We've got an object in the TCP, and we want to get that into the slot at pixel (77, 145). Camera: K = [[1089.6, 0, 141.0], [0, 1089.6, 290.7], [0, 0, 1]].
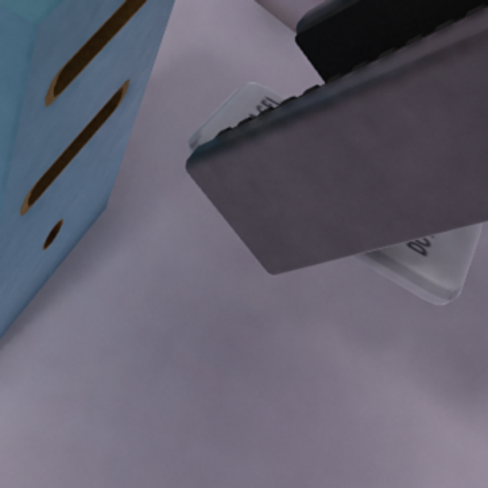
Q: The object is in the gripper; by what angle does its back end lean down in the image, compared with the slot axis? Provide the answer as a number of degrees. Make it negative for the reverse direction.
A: -0.7
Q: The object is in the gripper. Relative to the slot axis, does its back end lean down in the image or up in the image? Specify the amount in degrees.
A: 0.7 degrees up
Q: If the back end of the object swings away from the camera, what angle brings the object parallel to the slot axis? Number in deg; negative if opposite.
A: 0.4
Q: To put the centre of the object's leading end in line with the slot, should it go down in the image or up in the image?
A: down
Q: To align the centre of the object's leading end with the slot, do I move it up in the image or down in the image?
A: down
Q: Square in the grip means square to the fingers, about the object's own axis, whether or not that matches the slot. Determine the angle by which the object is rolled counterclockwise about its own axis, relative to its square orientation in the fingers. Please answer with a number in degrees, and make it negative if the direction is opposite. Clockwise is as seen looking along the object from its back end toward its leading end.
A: -18.0
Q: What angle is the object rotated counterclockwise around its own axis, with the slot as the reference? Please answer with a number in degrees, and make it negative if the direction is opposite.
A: -18.9
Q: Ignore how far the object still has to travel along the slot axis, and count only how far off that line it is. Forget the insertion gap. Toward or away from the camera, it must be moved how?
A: Away from the camera
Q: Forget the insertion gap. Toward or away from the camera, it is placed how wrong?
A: Too much toward the camera
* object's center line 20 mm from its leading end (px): (325, 177)
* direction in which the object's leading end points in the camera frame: [-0.85, -0.52, 0.11]
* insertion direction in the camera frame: [-0.84, -0.53, 0.11]
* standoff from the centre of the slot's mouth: 0.0177 m
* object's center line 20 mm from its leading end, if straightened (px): (324, 178)
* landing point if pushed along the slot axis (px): (117, 54)
